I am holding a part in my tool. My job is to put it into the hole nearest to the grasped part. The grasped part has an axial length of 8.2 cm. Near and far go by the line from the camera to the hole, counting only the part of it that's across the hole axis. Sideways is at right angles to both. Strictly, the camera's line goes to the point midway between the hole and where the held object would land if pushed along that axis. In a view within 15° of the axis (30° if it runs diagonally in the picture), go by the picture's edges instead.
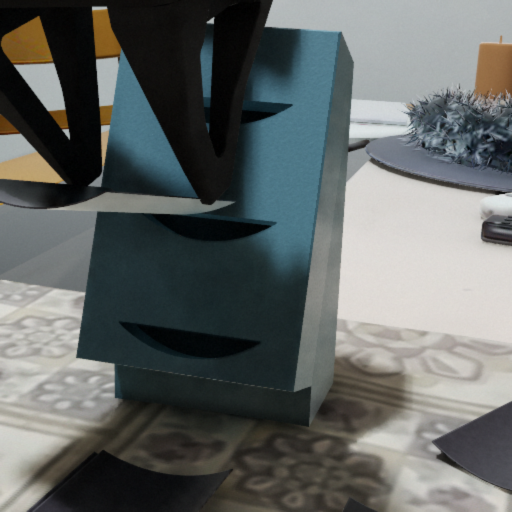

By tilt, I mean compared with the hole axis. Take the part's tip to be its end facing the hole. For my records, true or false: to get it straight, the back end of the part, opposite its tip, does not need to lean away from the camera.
True
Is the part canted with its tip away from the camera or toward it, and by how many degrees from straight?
Tip toward the camera, 7°
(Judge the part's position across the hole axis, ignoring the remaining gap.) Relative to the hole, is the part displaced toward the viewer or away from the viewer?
Away from the viewer
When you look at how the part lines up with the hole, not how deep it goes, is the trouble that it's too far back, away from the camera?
Yes
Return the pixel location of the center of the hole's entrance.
(202, 227)
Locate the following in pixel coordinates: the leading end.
(170, 203)
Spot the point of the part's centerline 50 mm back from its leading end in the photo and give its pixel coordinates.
(91, 199)
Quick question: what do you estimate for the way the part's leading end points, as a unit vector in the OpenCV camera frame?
[0.39, -0.02, 0.92]
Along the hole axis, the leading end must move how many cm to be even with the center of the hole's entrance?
0.6 cm
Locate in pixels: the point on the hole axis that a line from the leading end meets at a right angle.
(198, 225)
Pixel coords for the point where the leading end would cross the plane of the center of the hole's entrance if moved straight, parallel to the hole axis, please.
(175, 206)
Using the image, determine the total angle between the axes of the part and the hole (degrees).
12 degrees
